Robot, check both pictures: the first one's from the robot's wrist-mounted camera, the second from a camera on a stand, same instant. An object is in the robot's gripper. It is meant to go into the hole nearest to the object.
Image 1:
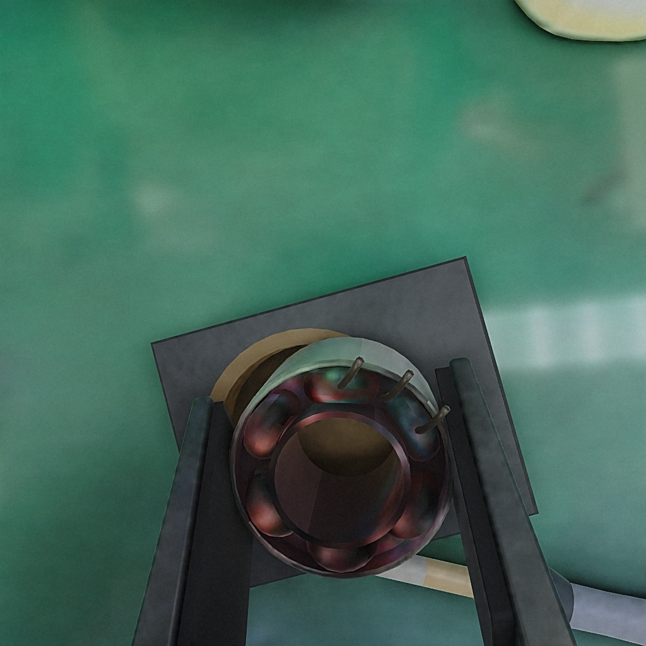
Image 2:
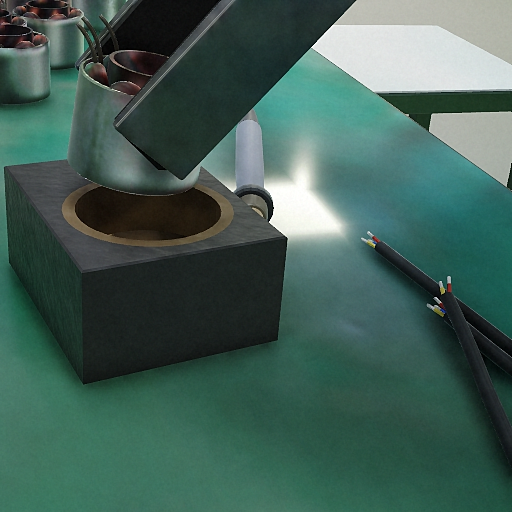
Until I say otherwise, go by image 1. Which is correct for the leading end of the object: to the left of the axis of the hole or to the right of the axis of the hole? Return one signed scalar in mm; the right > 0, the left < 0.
10

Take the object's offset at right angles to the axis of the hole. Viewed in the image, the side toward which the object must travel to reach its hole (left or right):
Left

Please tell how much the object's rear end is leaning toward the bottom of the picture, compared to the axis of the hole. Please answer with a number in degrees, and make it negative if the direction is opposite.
8

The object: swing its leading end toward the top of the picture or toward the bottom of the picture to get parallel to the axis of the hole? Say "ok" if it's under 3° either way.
down

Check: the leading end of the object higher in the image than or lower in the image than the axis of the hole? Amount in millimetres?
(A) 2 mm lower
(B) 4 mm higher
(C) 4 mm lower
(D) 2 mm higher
B

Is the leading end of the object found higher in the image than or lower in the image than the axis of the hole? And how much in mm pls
4 mm higher

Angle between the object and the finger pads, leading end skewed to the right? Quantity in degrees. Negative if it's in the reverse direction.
0
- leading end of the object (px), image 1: (347, 426)
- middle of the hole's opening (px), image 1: (309, 437)
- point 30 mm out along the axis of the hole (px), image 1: (300, 458)
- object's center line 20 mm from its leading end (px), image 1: (343, 452)
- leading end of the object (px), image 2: (133, 167)
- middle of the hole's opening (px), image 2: (148, 208)
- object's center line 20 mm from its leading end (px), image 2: (142, 112)
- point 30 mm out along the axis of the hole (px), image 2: (150, 124)
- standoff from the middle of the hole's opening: 11 mm
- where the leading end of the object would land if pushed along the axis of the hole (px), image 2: (132, 196)
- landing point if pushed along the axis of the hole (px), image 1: (347, 421)
